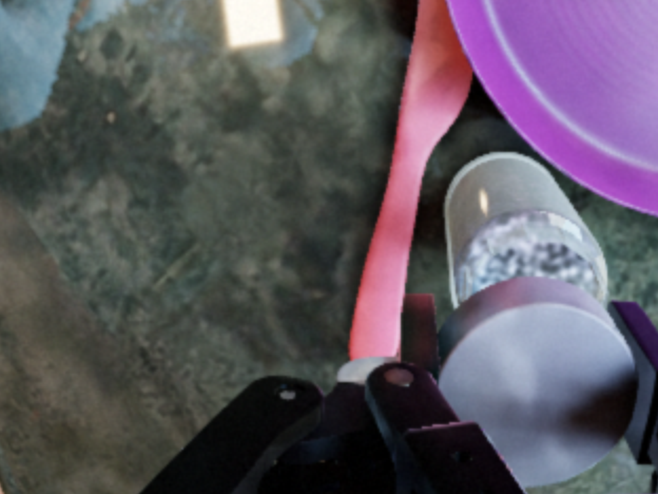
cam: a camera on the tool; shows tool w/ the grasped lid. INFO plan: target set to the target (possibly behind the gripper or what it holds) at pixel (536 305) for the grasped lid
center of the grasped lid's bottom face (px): [526, 368]
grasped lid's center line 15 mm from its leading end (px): [537, 402]
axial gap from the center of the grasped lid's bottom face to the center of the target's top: 26.2 mm
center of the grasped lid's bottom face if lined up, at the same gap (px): [552, 353]
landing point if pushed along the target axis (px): [514, 318]
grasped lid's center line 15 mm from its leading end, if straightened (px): [535, 403]
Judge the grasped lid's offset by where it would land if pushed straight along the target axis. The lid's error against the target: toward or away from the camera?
Away
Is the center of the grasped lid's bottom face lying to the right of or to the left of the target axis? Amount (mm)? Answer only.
left, 6.4 mm
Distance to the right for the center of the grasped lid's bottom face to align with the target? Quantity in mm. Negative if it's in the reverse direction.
+6.4
